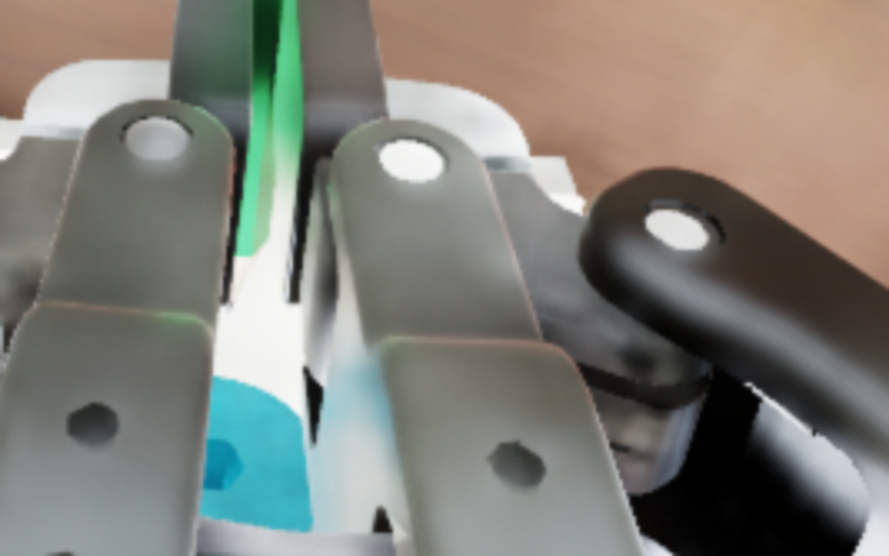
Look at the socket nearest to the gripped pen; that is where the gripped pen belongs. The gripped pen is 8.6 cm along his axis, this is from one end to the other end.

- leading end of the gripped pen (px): [227, 313]
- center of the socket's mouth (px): [209, 463]
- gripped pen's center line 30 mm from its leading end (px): [249, 101]
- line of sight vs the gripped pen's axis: 49°
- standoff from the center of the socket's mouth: 2.3 cm
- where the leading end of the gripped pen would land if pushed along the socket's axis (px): [212, 453]
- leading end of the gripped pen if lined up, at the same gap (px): [225, 322]
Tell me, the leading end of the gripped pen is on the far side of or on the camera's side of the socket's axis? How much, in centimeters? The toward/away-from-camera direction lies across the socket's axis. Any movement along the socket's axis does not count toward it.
far side, 0.2 cm
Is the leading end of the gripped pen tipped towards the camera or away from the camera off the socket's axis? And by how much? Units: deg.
towards, 1°
